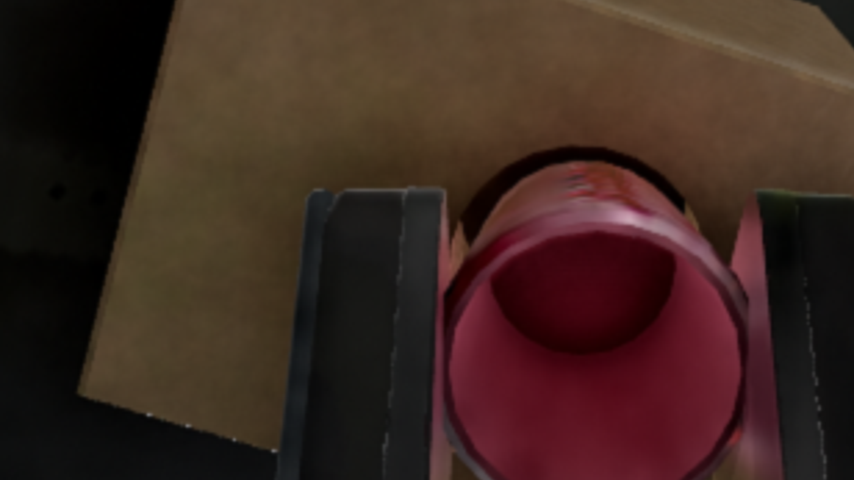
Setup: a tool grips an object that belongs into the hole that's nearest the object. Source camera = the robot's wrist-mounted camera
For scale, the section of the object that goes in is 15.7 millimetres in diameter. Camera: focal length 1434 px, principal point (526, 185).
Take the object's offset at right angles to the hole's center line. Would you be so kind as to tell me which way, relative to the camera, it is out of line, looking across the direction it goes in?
Toward the camera
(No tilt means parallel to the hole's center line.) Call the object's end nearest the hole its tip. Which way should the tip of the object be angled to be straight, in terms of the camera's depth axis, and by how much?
Toward the camera, 6°
